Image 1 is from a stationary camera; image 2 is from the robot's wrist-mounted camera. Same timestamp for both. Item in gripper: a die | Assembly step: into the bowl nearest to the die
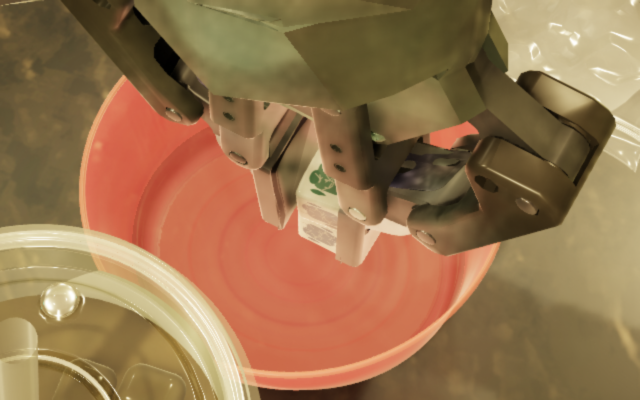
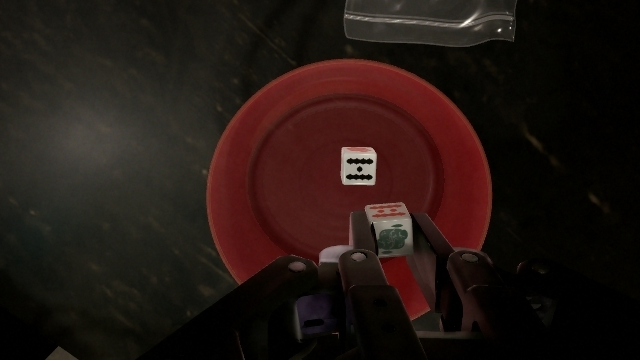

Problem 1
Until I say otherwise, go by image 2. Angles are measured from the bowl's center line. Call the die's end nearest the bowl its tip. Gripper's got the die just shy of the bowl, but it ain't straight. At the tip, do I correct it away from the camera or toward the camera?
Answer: Away
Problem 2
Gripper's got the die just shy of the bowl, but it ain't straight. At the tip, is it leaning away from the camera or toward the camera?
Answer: Toward
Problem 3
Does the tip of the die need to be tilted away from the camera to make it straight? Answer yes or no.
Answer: yes
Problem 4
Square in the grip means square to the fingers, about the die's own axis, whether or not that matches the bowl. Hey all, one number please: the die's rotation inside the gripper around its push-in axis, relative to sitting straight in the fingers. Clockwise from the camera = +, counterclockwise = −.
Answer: -8°
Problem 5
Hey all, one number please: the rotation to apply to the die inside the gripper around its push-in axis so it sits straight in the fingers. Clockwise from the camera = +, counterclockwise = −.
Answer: 8°
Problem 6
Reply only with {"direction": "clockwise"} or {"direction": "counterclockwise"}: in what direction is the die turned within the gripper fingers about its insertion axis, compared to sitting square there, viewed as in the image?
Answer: {"direction": "counterclockwise"}
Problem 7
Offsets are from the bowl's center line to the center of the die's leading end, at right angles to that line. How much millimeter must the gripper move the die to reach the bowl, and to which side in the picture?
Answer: 13.3 mm to the left
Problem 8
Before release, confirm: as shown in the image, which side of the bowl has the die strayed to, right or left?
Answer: Right
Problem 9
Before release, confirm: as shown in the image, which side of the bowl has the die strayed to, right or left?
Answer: Right
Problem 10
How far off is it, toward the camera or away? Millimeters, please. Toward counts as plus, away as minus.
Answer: -8.4 mm
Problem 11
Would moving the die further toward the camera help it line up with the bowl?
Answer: Yes
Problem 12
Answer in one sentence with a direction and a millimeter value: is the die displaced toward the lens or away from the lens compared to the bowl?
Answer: It is displaced 8.4 mm away from the lens.
